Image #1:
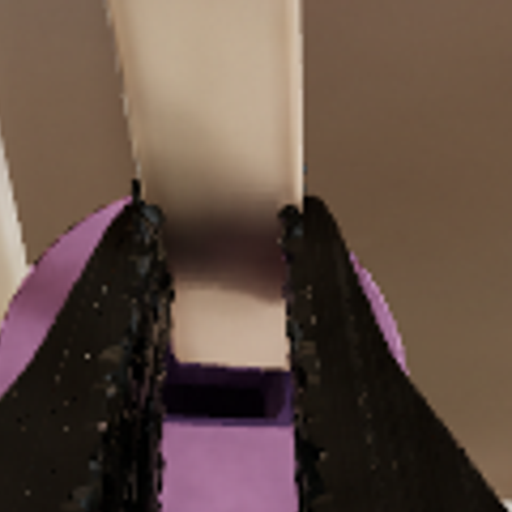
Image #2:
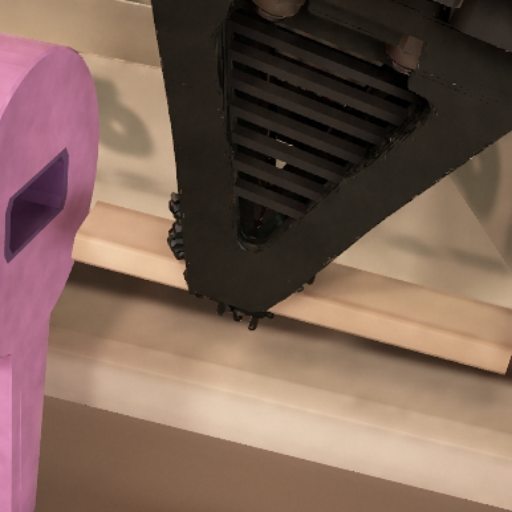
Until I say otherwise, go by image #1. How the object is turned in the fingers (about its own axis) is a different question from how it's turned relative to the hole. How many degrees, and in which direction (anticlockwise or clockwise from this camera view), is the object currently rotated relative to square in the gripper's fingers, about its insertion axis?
5.6°, clockwise

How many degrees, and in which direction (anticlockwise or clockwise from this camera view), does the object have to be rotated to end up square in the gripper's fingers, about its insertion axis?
5.6°, anticlockwise

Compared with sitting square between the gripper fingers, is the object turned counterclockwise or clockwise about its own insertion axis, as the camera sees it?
Clockwise

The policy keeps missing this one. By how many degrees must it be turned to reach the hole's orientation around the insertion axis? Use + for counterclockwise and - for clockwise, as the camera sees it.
4.9°

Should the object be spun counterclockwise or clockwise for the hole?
Counterclockwise

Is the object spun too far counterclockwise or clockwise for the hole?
Clockwise

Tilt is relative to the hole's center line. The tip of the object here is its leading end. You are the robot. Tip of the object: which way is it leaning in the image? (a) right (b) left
a

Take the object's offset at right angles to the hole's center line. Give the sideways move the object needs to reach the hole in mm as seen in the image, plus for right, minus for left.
-4 mm

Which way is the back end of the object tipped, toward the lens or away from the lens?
Away from the lens

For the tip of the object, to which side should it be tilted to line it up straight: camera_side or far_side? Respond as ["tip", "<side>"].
["tip", "far_side"]

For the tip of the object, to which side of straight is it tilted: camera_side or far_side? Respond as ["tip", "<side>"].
["tip", "camera_side"]

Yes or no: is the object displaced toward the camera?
No

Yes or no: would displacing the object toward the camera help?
Yes

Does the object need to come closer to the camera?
Yes.
